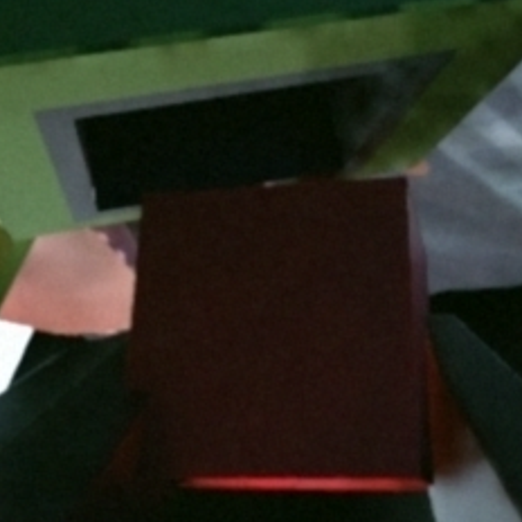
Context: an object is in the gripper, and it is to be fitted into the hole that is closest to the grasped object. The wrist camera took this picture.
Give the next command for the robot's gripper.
Swing the object's tail end 14° right and 8° away from the camera, pivoting on its leading end. Turn it 22° clockwise, as seen from its tail end. Shift the object 4.9 mm left and 14.9 mm toward the camera. Then guide it straight in.
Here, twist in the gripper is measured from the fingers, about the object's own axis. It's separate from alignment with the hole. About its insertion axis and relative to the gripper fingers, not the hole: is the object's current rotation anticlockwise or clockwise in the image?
anticlockwise
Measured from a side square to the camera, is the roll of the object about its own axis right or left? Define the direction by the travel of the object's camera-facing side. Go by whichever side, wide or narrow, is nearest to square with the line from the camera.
Left
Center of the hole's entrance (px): (237, 149)
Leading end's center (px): (298, 228)
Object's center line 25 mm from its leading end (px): (296, 438)
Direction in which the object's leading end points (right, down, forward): [0.01, -0.91, 0.41]
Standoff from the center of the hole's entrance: 7.3 mm
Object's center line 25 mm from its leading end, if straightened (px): (347, 432)
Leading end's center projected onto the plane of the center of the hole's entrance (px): (285, 173)
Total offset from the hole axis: 15.7 mm
